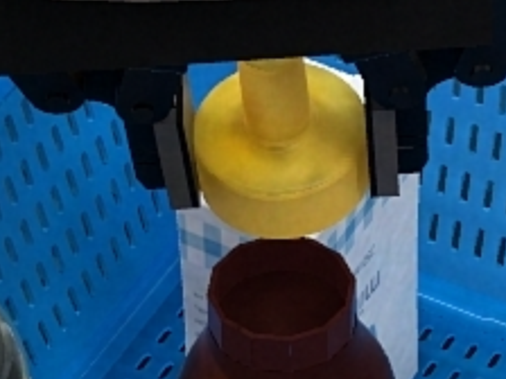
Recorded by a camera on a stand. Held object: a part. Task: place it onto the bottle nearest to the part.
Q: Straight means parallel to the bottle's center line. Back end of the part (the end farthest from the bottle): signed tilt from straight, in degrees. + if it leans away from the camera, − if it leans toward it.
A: -8°

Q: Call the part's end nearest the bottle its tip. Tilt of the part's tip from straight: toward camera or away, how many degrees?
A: Away, 8°

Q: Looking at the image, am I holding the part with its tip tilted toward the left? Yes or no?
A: No

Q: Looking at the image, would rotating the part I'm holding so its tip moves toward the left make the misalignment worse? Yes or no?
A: No

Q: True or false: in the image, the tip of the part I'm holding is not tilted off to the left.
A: True

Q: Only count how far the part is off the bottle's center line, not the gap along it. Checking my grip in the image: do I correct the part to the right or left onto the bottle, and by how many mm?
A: Left, 1.7 mm

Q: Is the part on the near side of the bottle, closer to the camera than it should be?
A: No
